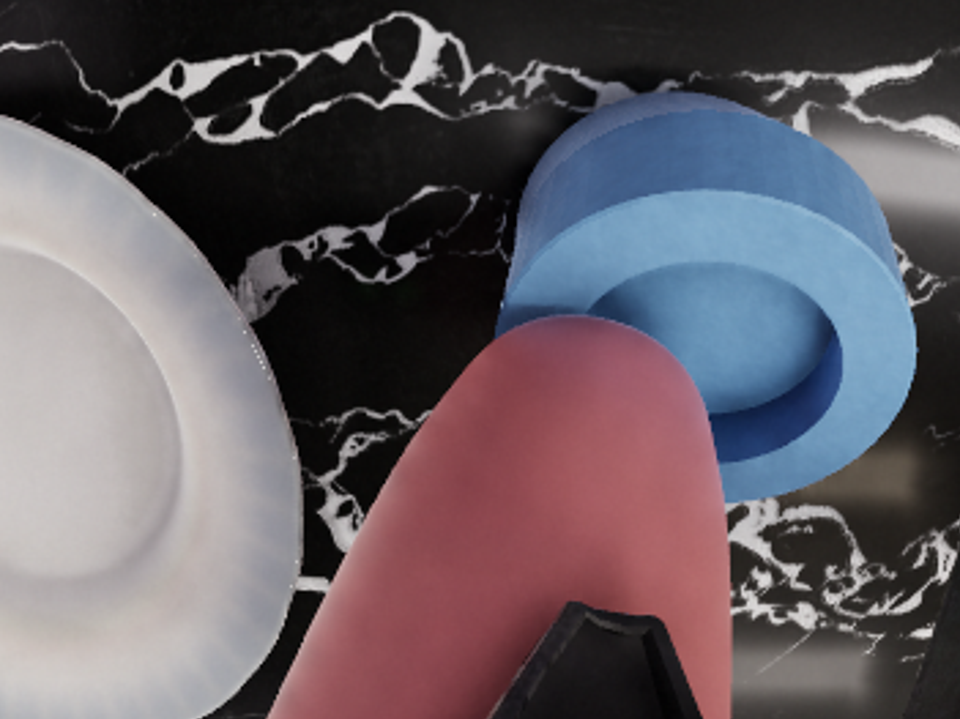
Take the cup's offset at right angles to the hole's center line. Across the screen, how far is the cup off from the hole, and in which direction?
26 mm to the left

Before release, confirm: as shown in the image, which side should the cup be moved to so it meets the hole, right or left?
Right

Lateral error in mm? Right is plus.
-26 mm

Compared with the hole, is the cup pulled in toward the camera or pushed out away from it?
Pushed out

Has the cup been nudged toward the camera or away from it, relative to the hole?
Away from it

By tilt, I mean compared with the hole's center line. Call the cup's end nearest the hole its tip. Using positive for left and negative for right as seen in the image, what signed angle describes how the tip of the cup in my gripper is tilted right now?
-5°

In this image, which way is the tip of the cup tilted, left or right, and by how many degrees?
Right, 5 degrees
